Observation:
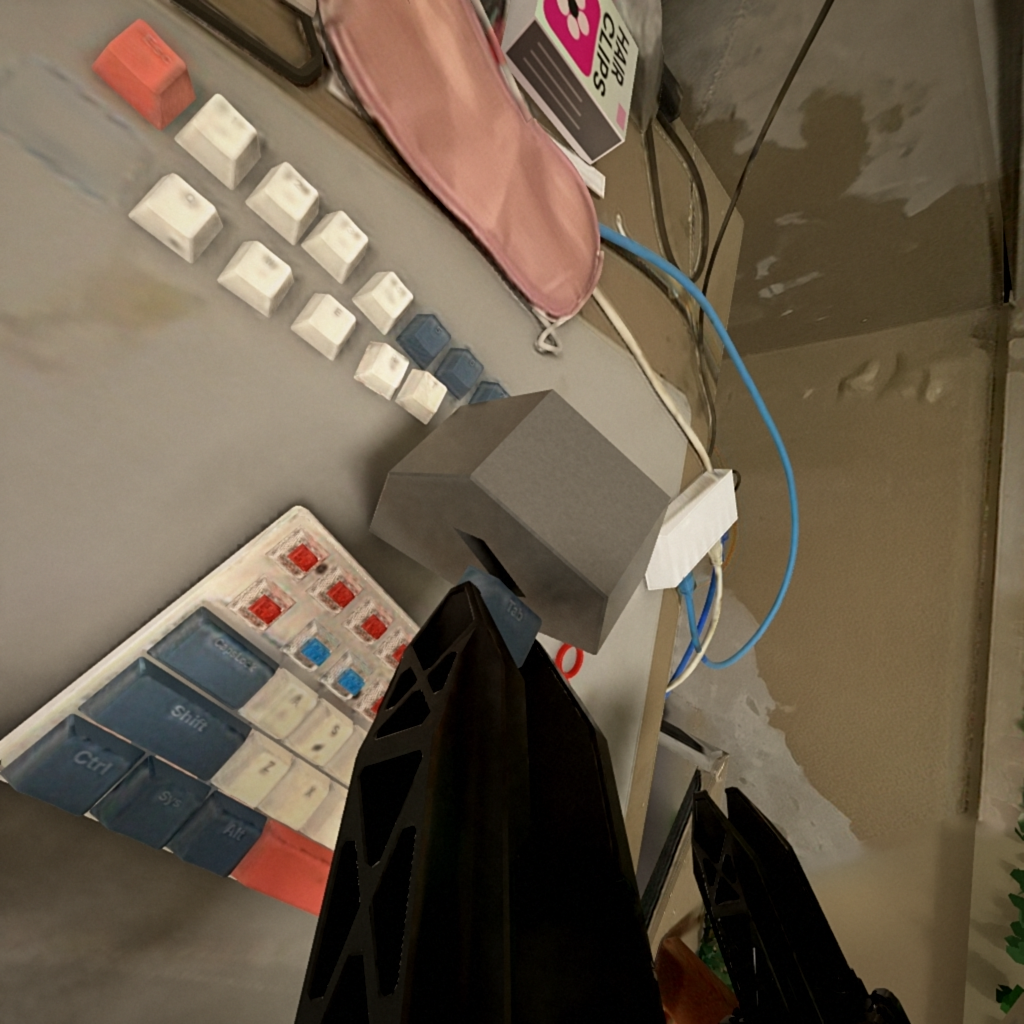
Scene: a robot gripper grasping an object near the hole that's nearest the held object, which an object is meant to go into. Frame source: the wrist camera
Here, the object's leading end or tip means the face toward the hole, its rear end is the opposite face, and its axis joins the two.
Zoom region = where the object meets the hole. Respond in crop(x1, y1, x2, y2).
crop(370, 470, 600, 700)
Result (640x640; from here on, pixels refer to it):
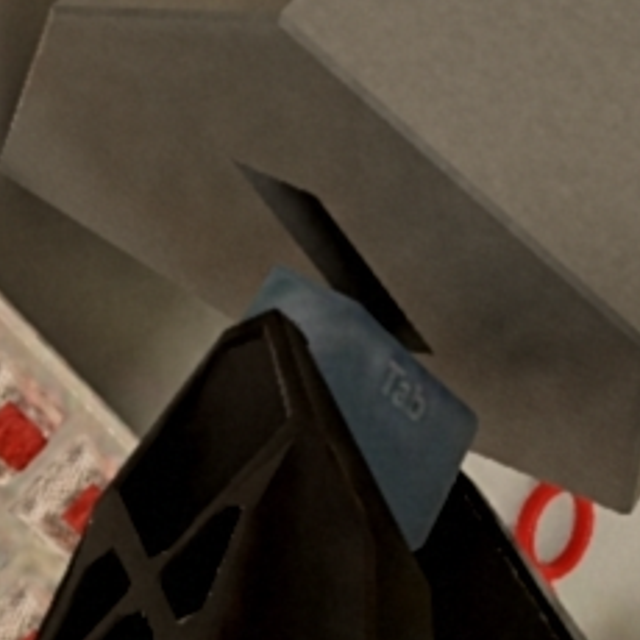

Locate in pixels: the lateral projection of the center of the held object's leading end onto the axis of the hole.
(316, 302)

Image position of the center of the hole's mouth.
(342, 269)

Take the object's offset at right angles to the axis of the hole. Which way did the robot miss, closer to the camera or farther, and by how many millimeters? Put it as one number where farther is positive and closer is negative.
-4.6 mm

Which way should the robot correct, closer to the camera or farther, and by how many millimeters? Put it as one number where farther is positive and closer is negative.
+4.6 mm

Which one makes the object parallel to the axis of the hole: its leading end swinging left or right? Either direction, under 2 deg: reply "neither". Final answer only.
right

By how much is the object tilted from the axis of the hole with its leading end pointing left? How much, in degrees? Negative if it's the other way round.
8.0

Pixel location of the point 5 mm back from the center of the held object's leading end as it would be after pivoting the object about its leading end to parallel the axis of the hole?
(362, 387)

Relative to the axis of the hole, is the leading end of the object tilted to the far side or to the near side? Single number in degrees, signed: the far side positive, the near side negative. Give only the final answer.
-2.2

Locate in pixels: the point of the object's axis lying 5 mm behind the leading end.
(368, 392)

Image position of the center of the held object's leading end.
(393, 347)

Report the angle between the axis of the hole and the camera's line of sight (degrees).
71.6 deg

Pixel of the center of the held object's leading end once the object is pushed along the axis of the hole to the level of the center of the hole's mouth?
(420, 311)

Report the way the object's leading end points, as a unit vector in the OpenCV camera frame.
[0.48, -0.78, 0.40]

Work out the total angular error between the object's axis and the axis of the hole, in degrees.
8.3 deg
